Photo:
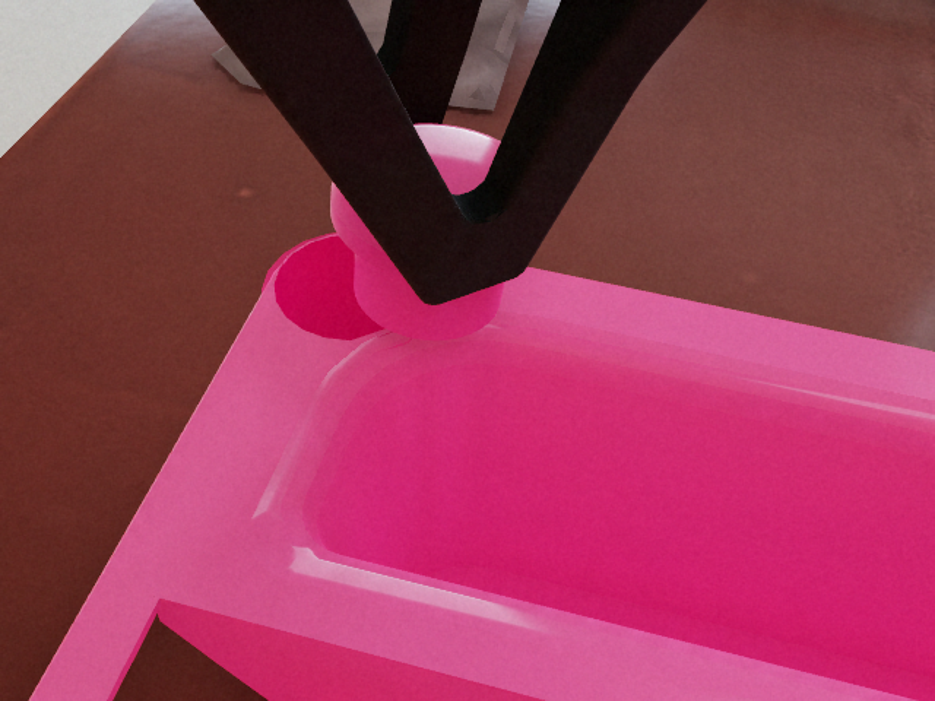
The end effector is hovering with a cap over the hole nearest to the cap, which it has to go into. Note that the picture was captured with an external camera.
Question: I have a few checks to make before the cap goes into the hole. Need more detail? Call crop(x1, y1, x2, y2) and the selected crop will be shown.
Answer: crop(200, 150, 670, 620)
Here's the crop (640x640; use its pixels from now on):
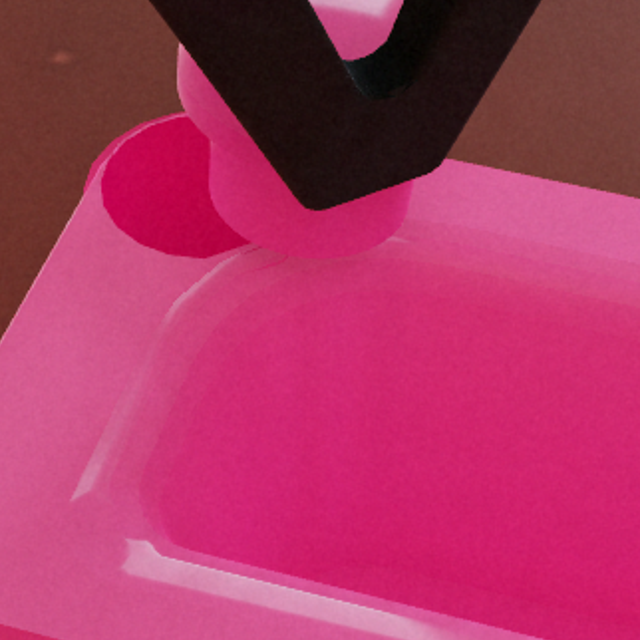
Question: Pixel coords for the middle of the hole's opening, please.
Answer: (206,183)
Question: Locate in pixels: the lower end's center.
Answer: (310,188)
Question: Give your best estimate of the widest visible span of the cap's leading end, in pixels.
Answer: 202 px
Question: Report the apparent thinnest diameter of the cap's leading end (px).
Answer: 132 px
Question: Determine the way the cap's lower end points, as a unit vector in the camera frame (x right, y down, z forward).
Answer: [-0.12, 0.71, 0.69]
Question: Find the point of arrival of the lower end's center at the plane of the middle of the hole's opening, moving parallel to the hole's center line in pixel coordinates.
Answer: (308,219)
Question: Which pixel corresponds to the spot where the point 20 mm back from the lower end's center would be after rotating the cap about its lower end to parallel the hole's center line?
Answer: (315,41)
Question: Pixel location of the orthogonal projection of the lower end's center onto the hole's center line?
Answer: (205,152)
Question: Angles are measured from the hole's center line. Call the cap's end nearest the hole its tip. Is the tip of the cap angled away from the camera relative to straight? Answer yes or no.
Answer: no
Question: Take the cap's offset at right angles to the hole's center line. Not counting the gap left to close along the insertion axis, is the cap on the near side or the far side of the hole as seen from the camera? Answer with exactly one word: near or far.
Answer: near
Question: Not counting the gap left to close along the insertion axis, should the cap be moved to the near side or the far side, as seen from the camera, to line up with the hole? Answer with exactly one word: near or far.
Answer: far
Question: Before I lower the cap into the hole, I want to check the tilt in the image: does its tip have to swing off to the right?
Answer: Yes
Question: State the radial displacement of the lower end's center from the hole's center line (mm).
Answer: 12.9 mm
